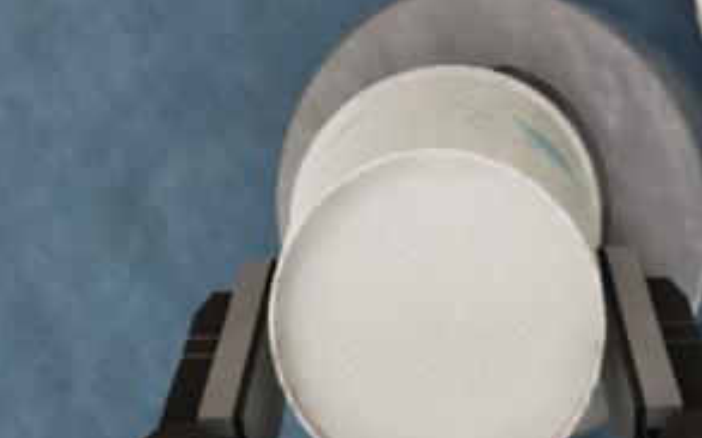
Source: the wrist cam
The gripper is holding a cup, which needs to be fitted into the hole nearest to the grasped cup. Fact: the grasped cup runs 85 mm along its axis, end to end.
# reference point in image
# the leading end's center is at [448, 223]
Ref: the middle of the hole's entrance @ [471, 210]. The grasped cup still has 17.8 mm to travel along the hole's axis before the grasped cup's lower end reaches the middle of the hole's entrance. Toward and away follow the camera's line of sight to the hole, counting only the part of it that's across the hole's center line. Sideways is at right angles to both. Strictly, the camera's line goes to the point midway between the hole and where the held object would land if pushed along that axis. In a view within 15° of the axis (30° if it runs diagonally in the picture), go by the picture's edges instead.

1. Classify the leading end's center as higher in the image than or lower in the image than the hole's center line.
Lower
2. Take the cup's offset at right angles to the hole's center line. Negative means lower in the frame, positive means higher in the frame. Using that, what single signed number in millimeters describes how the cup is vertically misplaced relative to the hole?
-1.5 mm
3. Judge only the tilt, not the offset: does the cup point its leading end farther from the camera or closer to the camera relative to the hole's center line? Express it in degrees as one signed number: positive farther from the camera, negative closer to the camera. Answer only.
20
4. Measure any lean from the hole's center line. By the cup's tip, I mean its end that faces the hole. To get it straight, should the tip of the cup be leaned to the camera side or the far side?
Lean it 20° to the camera side.
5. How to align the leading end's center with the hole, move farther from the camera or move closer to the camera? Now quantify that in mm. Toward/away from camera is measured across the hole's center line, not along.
0.8 mm farther
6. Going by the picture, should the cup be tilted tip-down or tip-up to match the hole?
tip-down
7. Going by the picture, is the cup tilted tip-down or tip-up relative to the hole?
tip-up
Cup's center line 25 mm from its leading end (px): [447, 245]
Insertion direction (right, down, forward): [0.43, 0.09, 0.90]
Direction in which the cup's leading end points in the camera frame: [0.06, 0.05, 1.00]
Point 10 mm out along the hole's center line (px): [456, 215]
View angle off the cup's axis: 10 degrees
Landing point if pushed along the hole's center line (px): [475, 215]
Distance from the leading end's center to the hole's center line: 1.7 mm
